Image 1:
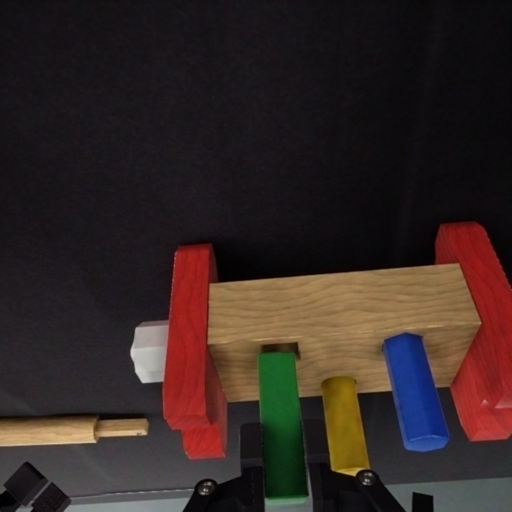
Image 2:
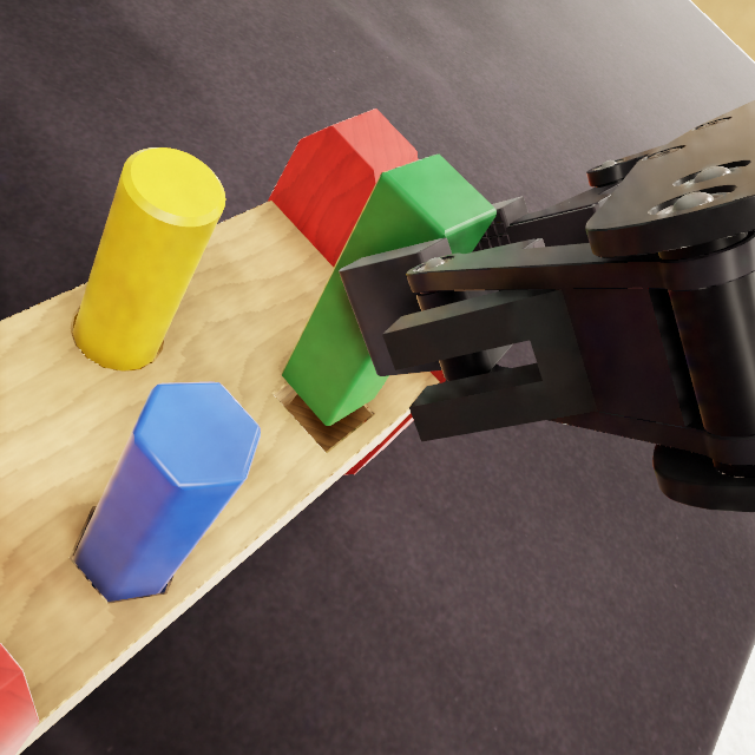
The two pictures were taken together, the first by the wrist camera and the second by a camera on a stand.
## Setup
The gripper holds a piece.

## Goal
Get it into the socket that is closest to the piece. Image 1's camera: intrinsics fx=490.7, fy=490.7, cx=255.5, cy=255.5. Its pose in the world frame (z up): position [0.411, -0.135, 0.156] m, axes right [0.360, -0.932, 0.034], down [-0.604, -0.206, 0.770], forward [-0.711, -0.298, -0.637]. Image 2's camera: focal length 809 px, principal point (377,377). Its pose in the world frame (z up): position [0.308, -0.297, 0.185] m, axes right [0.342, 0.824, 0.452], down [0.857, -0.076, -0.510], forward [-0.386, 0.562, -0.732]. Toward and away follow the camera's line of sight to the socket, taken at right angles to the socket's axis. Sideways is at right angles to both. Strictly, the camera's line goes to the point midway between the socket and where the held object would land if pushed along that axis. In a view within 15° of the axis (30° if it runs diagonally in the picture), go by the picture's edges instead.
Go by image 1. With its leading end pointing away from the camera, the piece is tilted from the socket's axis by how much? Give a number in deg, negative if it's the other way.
-5.9

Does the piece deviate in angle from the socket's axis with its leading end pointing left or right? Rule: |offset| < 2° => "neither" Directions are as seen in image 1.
neither

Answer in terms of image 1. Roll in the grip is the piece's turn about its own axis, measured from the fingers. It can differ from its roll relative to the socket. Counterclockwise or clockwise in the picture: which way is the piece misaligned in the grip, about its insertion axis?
clockwise

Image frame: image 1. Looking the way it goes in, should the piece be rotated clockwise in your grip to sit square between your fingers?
No

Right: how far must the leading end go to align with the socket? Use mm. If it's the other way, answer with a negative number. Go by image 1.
2.4

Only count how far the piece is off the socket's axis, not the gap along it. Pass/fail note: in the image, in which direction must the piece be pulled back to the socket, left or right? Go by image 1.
Right

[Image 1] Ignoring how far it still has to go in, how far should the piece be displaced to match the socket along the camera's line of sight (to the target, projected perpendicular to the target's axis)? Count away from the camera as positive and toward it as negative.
-2.2 mm

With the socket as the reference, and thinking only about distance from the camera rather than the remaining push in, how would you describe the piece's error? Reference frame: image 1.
Further from the camera than the target

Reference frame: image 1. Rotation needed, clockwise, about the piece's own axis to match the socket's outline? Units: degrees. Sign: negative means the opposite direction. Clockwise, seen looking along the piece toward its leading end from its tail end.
-5.4

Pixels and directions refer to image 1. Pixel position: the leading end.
(275,358)

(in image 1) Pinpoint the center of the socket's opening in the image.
(280,352)

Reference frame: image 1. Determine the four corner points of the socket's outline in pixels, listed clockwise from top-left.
(260,345), (299,342), (300,360), (263,363)

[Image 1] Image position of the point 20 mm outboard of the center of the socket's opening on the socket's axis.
(284,398)

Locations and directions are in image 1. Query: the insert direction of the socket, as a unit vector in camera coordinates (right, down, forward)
[-0.03, -0.77, 0.64]

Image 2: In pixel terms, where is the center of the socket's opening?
(324,403)

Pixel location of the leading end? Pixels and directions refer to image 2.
(327,387)

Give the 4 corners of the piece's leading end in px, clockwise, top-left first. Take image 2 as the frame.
(277,375), (329,348), (375,399), (325,430)

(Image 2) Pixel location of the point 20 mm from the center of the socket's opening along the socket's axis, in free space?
(368,351)

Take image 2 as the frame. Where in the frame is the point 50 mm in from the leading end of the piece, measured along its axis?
(431,208)

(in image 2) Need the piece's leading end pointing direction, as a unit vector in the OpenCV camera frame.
[-0.38, 0.58, 0.72]

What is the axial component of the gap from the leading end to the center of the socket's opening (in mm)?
1.1 mm

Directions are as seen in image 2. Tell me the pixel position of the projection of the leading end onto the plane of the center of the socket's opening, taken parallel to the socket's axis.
(325,390)

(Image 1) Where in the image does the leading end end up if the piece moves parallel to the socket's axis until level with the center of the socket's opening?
(275,355)
